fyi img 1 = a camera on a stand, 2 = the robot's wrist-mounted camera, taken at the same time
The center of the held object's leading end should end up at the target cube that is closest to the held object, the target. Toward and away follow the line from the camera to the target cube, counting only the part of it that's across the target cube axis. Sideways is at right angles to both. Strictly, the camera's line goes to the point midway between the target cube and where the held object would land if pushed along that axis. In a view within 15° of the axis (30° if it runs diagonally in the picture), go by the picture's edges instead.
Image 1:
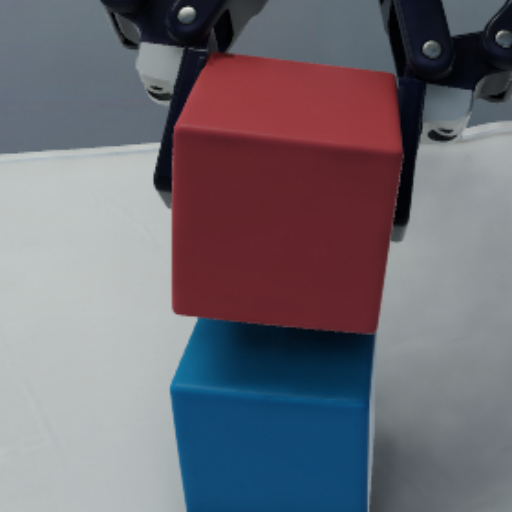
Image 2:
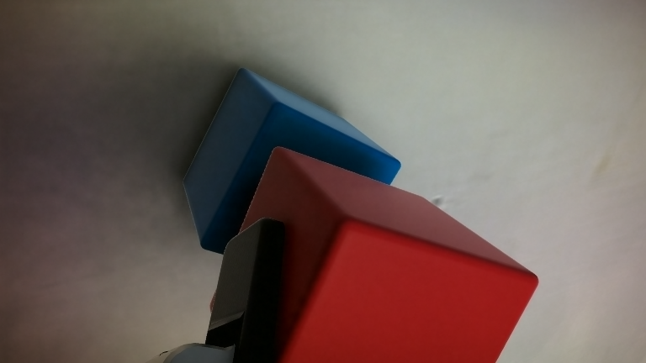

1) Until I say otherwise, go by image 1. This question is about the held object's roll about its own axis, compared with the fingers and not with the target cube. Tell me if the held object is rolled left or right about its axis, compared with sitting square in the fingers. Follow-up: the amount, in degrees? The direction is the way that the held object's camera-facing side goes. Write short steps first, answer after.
Across its leading end, its midline runs from (186, 261) to (374, 281)
Square in the fingers, that would run from (188, 257) to (374, 285)
So it's rolled about 5° right
Answer: right, 5 degrees

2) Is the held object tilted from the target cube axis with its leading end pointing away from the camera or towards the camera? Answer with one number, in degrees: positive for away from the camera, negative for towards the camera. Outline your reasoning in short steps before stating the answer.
Leading end at (280, 272)
30 mm back along its center line: (288, 169)
If it were straight, that would be at (280, 164)
The difference has a component of 3.8 px towards the camera
At about 1.54 px/mm, that's 3.8 / 1.54 = 2.5 mm
Its tail end leans asin(2.5 / 30) = 5° that way, so its leading end points away from the camera
Answer: +5

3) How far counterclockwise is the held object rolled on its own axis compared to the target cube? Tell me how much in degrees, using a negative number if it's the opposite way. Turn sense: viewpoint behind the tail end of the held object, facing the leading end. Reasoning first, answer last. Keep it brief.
Across its leading end, its midline runs from (186, 261) to (374, 281)
Matched to the target cube, that would run from (188, 257) to (374, 285)
So it's rolled about 5° counterclockwise
Answer: +5

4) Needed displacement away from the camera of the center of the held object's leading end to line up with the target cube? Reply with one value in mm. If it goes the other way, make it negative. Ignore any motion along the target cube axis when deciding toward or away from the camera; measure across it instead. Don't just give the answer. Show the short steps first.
Image 1: leading end at (280, 272), target cube at (281, 339)
Image 2: leading end at (320, 249), target cube at (307, 205)
Let g be the gap along the axis, d the offset away from image 1's camera, and s the offset to the right in image 1
s ≈ 0.2 mm
In image 1 it looks 17.5 mm out along the axis: 0.84 g + 0.55 d = 17.5
In image 2 it looks -4.4 mm across the axis (right is positive): -0.8 d - 0.61 s = -4.4
Solving: g = 17.3 mm, d = 5.3 mm
Answer: -5.3

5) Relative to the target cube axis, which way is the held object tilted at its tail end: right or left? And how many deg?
right, 4 degrees

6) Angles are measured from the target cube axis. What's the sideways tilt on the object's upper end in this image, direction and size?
Right, 4°

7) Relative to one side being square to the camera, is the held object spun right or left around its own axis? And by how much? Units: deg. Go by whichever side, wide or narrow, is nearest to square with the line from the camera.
left, 2 degrees

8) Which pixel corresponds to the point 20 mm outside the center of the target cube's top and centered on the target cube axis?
(279, 273)

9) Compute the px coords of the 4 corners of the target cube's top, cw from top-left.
(210, 285), (379, 298), (369, 403), (167, 385)

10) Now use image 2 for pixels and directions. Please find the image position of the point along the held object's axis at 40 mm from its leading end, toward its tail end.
(380, 332)

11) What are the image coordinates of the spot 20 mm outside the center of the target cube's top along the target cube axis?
(330, 237)

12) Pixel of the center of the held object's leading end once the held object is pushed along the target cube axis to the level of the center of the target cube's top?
(300, 220)

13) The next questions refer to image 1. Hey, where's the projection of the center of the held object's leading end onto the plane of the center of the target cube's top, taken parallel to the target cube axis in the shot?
(281, 328)
